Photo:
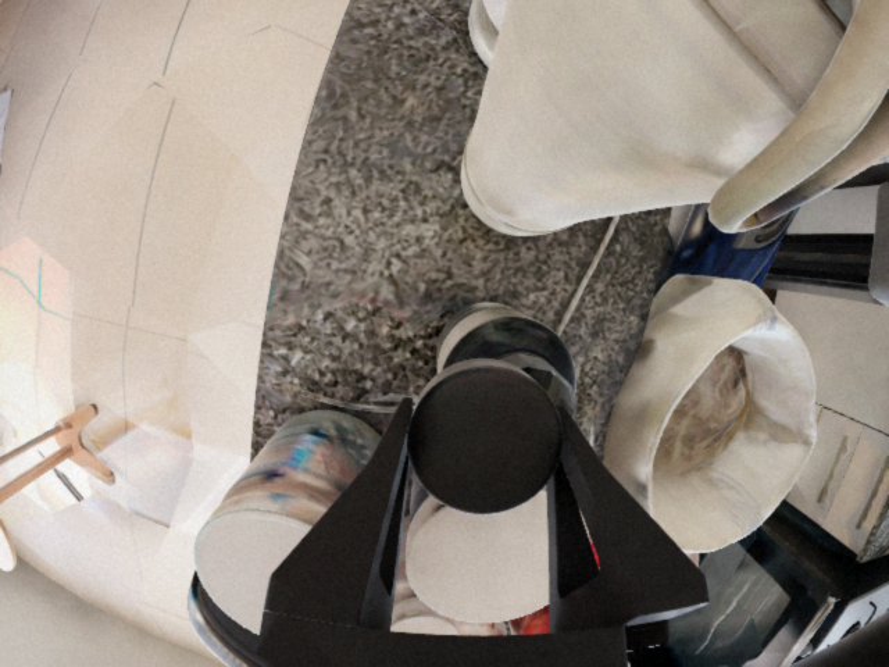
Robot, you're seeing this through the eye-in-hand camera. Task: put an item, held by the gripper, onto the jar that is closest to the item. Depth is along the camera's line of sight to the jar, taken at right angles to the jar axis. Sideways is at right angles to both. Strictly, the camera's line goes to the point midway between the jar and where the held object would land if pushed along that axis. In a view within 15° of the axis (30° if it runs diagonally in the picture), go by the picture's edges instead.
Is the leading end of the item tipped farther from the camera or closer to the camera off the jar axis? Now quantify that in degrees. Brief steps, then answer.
If it were straight, the item would be seen about 24° from end-on
It's seen about 17° from end-on
Its rear end leans 24 - 17 = 7° closer to the camera, so its leading end points farther from the camera
Answer: Farther, 7 degrees
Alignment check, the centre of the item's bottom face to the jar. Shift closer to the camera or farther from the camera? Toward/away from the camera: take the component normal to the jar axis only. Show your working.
Leading end at (481, 426), jar at (526, 415)
Gap along the axis ≈ 17.8 mm
Pushed straight on, it lands at (475, 408)
Its miss has a component of 28.5 px closer to the camera
Scale that way ≈ 2.42 px/mm
Offset = 28.5 / 2.42 = 11.8 mm
Answer: Farther
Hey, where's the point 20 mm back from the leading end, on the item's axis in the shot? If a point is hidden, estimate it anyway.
(487, 446)
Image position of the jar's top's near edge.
(505, 369)
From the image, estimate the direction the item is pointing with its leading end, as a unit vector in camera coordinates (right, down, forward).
[0.00, -0.07, 1.00]
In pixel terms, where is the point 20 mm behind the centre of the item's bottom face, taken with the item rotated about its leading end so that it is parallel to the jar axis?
(490, 452)
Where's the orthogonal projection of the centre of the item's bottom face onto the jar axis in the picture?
(538, 433)
